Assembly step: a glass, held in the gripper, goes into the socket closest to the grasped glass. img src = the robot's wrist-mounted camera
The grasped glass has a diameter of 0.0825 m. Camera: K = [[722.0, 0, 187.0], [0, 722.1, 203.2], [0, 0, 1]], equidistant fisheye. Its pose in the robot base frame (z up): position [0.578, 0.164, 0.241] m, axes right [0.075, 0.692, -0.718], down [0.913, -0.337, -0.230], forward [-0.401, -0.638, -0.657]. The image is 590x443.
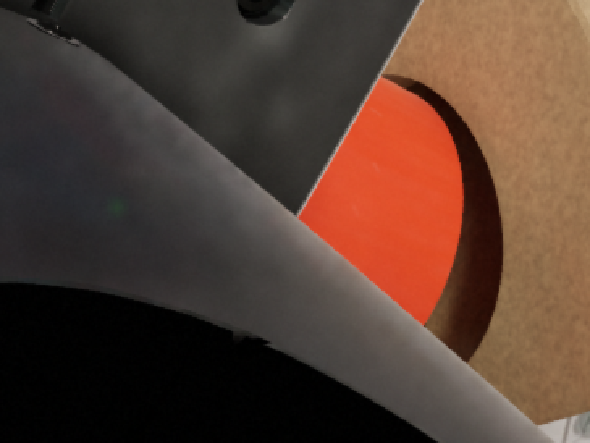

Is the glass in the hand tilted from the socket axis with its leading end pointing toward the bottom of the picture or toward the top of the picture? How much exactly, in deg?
down, 22°
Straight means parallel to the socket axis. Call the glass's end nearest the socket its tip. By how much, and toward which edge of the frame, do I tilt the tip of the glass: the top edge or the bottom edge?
22° toward the top edge
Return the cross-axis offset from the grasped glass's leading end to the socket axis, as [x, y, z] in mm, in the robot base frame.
[0.7, -0.3, -0.3]
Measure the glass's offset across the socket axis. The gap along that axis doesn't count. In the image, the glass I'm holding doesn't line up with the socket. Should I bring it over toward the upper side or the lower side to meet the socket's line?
lower
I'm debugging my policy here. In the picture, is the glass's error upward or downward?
Upward
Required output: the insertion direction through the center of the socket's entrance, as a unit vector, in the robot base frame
[-0.16, 0.39, -0.91]
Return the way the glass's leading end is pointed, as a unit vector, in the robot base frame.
[0.16, 0.18, -0.97]
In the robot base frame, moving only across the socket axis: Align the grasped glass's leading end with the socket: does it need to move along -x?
no
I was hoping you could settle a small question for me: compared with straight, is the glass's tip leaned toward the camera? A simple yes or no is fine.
No
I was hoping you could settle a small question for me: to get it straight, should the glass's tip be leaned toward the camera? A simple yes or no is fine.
Yes
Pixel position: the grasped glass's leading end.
(335, 238)
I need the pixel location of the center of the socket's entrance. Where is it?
(382, 235)
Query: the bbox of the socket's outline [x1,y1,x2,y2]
[295, 74, 502, 392]
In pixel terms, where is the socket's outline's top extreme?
(361, 79)
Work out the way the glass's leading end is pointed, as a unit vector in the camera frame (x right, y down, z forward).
[0.83, 0.31, 0.46]
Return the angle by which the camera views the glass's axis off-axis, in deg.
51°
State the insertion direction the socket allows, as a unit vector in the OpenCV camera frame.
[0.91, -0.07, 0.41]
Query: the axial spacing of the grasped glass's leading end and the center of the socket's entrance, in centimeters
1.58 cm
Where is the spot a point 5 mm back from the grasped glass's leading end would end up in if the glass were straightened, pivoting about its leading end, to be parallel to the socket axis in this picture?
(318, 240)
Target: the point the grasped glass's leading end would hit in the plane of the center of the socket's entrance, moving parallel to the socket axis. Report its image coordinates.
(382, 232)
